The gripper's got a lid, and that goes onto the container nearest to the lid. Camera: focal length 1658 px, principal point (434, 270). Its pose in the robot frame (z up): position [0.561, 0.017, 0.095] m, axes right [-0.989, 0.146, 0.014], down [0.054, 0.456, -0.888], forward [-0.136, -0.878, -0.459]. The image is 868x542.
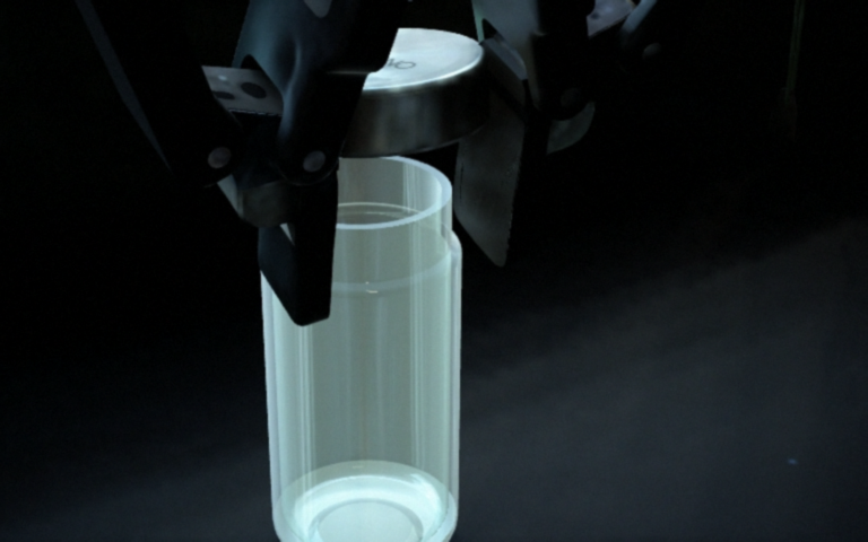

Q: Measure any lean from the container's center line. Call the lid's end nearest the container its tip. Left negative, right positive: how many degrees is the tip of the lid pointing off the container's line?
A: 4.4°

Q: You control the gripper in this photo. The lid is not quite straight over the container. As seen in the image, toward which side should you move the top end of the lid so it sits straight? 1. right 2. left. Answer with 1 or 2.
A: 1

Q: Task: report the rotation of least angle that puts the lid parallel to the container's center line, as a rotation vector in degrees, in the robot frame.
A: [-5, -4, 0]

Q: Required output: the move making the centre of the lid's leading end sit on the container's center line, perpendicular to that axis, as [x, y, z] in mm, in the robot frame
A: [3.8, -5.2, 0.0]

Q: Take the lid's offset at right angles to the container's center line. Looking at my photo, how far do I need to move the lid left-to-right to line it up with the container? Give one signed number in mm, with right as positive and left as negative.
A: -4.4 mm

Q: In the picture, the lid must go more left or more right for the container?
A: More left

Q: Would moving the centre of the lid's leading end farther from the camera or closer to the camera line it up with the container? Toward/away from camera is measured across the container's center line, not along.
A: farther

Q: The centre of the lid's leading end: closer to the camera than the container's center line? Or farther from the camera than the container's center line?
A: closer

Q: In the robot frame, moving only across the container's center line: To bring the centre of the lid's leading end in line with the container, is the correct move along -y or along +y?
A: -y

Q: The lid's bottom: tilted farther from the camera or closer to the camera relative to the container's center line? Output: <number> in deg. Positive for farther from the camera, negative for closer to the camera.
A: -4.2

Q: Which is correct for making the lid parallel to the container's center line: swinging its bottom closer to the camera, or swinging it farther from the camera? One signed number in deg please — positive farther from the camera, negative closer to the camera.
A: 4.2
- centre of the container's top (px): (360, 188)
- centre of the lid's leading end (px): (381, 121)
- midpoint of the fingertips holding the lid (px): (392, 270)
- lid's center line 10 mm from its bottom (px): (377, 74)
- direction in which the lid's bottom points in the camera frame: [0.06, 0.92, 0.40]
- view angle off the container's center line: 65.5 degrees
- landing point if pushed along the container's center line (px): (381, 198)
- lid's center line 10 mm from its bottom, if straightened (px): (381, 75)
